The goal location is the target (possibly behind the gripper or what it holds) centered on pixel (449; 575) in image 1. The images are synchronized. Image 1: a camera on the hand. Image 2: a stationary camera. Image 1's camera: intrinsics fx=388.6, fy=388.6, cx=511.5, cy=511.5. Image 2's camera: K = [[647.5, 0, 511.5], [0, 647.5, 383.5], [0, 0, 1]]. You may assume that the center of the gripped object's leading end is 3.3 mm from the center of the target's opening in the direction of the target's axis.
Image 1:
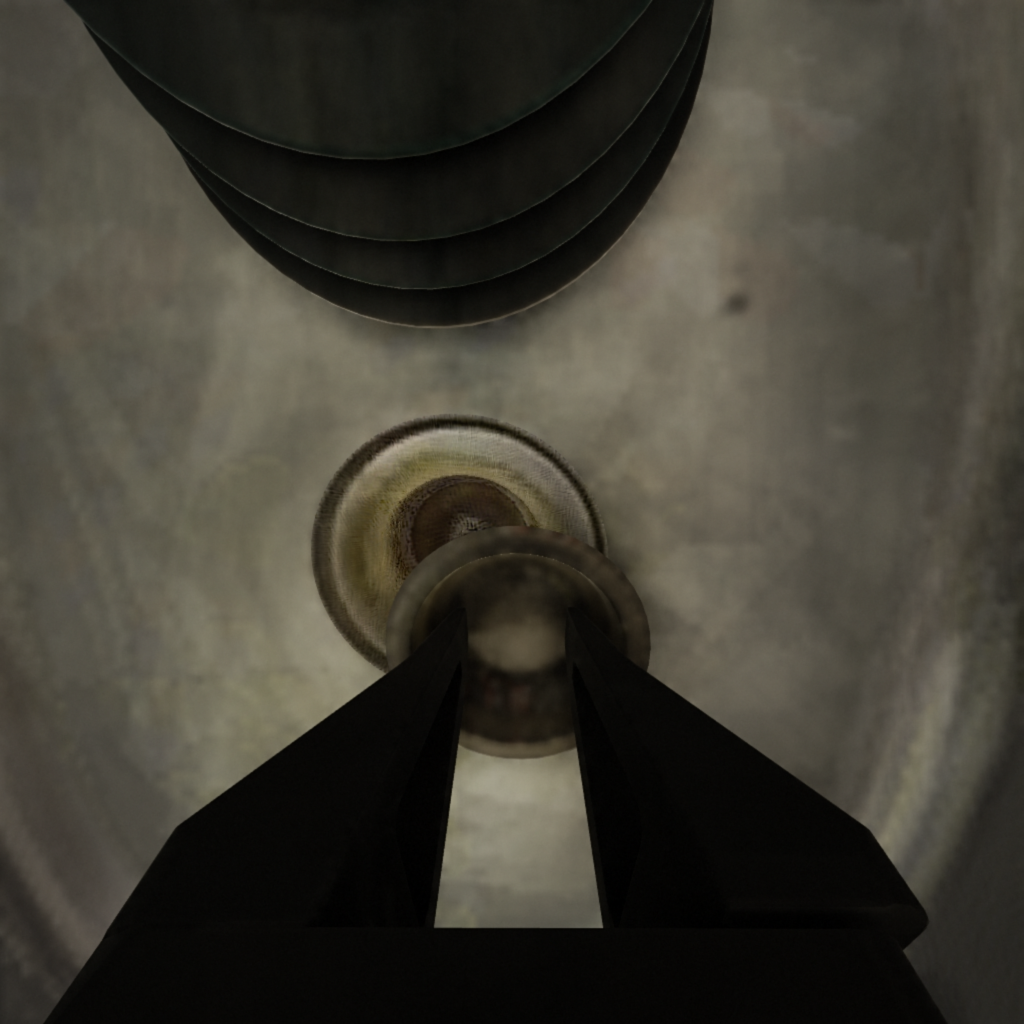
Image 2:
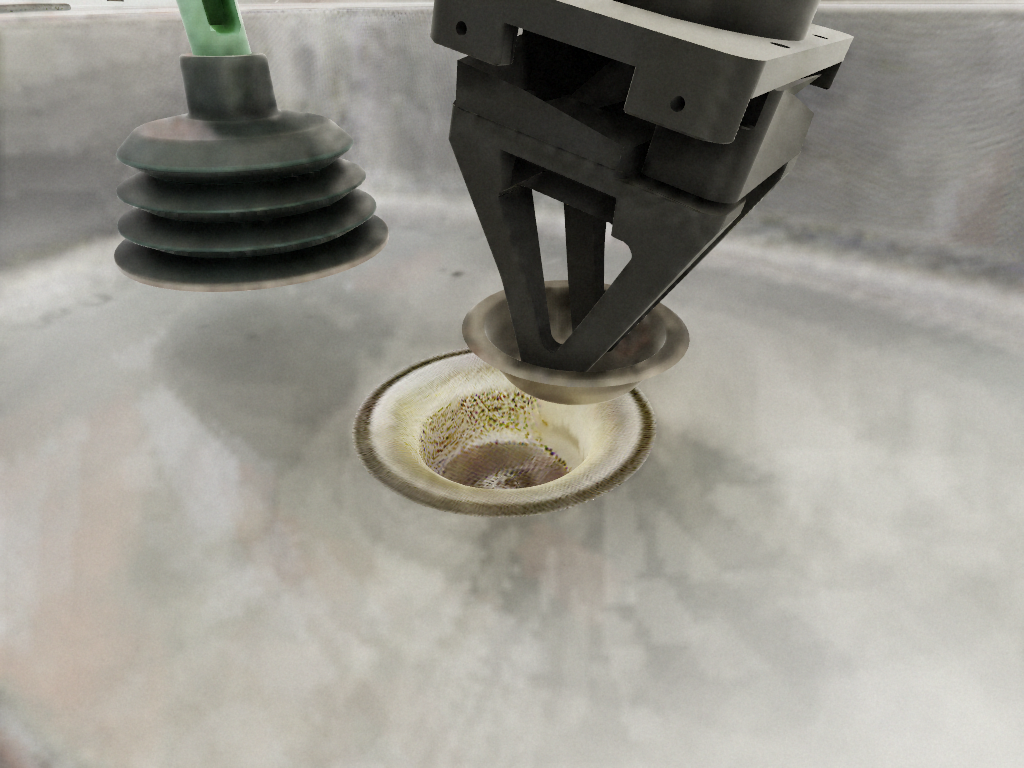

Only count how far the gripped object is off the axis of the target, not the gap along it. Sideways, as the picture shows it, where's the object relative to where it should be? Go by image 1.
Too far right
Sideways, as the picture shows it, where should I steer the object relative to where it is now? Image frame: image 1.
Further left
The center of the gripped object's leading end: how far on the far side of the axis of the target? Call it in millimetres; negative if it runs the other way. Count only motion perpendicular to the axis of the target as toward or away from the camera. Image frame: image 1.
+8.2
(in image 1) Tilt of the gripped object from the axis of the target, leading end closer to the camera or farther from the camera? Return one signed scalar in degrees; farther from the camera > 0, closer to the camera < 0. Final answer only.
-1.9
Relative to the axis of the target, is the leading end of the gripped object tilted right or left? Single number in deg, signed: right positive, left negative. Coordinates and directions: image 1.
0.0
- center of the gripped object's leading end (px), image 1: (517, 619)
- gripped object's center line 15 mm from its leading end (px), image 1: (516, 648)
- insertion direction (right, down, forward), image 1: [0.02, -0.22, 0.98]
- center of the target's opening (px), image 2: (502, 399)
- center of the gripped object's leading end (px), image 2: (571, 372)
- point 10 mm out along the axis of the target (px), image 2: (501, 372)
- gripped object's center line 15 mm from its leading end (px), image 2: (574, 331)
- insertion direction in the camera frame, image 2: [0.01, 0.86, 0.52]
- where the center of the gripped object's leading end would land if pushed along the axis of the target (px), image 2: (570, 381)
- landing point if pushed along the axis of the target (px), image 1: (517, 614)
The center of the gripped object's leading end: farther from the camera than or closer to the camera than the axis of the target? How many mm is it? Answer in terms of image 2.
farther, 11.6 mm
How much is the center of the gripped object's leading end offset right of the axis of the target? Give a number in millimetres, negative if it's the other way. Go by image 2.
+21.8
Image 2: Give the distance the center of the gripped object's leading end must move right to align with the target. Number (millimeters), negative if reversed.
-21.8
